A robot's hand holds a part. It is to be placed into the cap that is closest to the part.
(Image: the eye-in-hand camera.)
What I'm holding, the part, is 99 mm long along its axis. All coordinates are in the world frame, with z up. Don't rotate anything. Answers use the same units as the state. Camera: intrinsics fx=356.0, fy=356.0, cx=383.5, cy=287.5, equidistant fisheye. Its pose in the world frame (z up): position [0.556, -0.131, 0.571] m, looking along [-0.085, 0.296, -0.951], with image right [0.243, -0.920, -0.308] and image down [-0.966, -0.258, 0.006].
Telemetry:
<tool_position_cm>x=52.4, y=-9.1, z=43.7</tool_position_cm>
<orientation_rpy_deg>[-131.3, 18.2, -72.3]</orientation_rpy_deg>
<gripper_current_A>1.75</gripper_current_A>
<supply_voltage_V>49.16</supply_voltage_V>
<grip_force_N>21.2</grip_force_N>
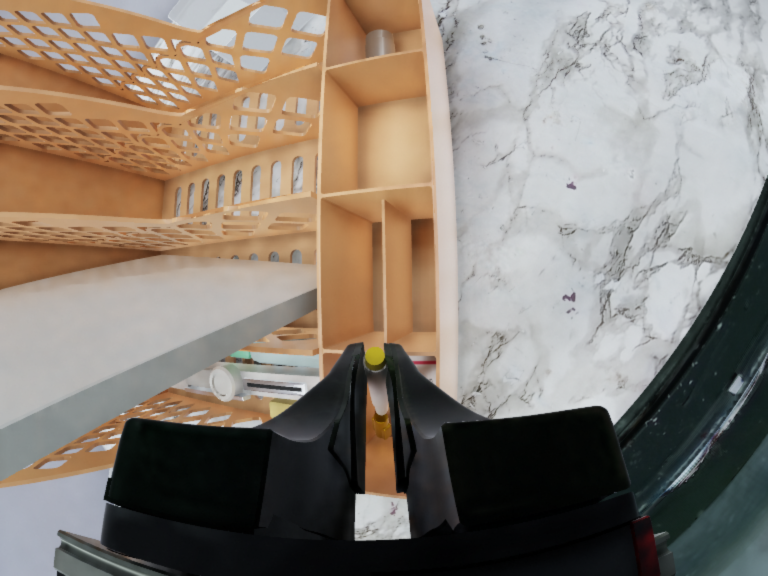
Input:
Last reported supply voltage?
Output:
49.16 V

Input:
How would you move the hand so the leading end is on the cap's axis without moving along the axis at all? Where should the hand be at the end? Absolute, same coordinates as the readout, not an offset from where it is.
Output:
x=52.6, y=-8.9, z=43.5

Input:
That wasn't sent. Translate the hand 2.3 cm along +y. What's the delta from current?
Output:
x=0.0, y=2.3, z=0.0
